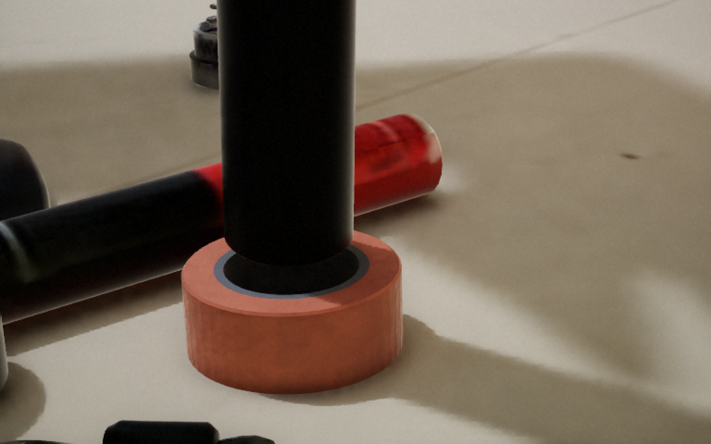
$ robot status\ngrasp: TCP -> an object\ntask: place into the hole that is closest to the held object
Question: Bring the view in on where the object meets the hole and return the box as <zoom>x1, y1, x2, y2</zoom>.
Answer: <zoom>80, 0, 490, 410</zoom>
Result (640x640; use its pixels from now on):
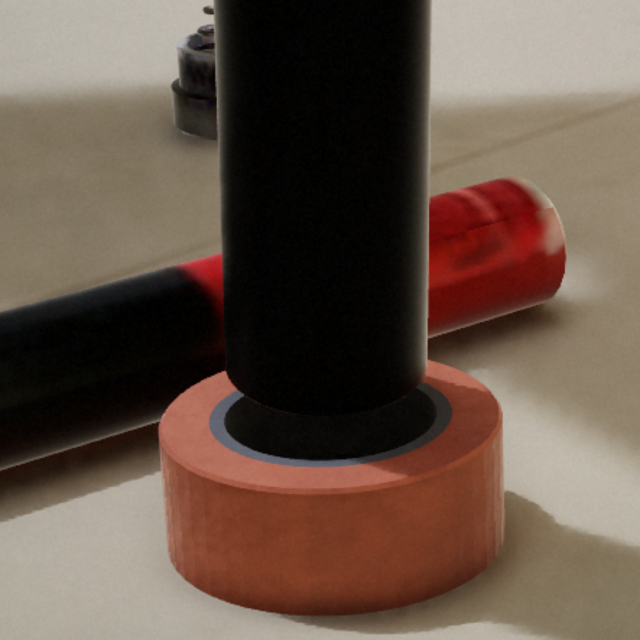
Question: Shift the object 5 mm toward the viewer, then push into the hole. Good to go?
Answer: No. Tilt the object's top 6° away from the viewer, pivoting on its leading end. Then make that move, and slide it straight in.
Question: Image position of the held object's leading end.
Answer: [326, 367]
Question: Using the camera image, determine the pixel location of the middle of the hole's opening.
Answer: [330, 415]
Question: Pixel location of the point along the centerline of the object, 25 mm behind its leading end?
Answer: [324, 201]
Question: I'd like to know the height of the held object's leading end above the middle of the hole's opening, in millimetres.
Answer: 5
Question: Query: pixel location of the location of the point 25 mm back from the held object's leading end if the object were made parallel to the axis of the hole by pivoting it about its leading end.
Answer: [318, 194]
